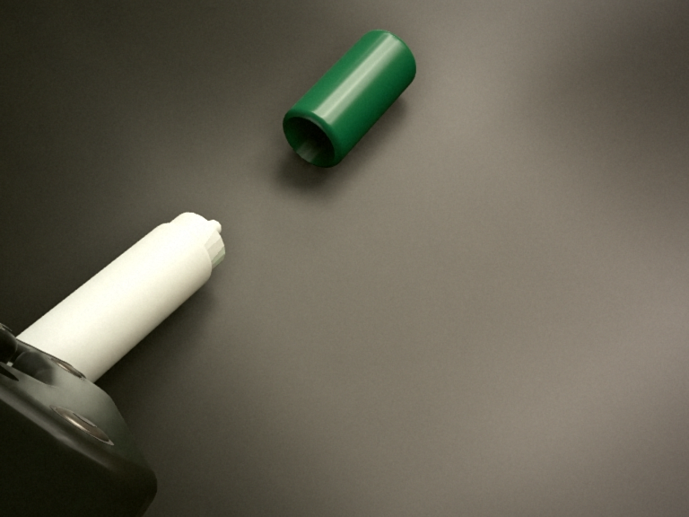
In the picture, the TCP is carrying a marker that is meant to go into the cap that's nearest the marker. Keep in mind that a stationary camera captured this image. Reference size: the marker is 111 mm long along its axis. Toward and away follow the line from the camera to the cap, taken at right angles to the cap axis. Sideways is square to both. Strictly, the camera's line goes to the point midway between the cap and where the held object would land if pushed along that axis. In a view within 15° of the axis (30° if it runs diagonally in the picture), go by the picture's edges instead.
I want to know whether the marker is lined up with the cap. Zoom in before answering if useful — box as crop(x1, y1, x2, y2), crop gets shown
crop(10, 0, 390, 380)
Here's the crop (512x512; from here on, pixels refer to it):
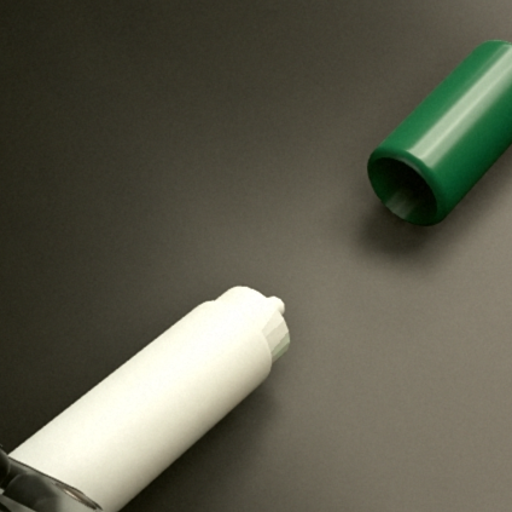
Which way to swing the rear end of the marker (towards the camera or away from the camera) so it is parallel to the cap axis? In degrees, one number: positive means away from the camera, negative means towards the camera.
11
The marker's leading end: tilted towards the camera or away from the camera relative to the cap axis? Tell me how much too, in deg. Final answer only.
11 deg away
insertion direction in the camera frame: [0.55, -0.67, 0.50]
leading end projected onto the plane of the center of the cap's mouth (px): (393,183)
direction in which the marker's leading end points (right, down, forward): [0.53, -0.54, 0.65]
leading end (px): (279,302)
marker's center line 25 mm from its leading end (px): (186,380)
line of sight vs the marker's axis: 54 deg
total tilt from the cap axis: 12 deg
